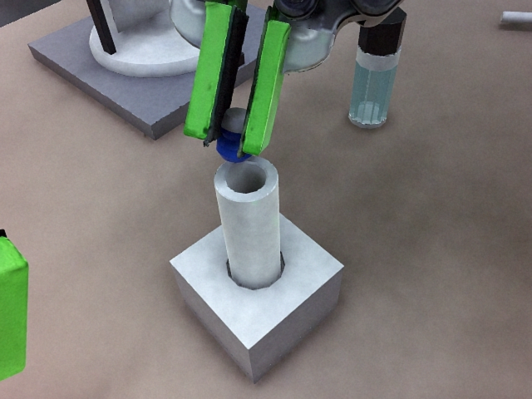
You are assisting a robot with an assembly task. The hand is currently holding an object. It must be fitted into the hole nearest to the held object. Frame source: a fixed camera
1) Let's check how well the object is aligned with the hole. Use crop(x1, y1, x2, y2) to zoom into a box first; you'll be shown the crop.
crop(190, 100, 310, 220)
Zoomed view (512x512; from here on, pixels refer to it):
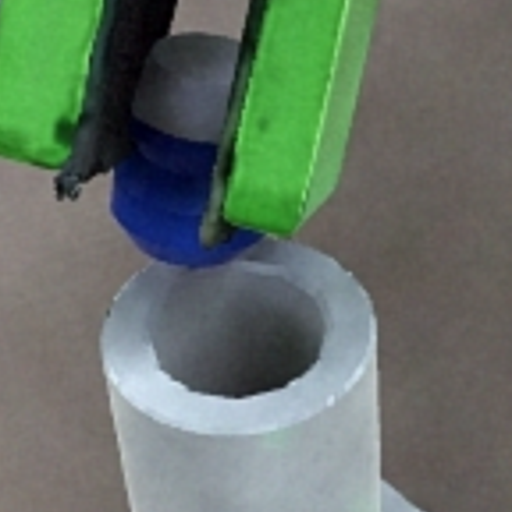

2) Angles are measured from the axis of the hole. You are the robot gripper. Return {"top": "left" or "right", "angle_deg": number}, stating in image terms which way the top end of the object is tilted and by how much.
{"top": "right", "angle_deg": 13}

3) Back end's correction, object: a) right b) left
b
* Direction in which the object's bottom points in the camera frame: [-0.16, 0.81, 0.56]
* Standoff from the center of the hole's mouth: 2.2 mm
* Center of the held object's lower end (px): (187, 238)
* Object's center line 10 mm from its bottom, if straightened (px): (175, 145)

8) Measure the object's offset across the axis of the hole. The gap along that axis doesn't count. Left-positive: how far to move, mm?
-3.3 mm
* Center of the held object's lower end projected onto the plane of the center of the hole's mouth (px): (189, 257)

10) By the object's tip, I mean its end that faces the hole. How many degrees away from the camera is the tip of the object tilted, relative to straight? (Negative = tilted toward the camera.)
-14°
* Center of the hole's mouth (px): (238, 328)

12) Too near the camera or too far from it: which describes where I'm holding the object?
Too far from it.

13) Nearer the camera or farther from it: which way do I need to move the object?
Nearer the camera.
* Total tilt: 19 degrees
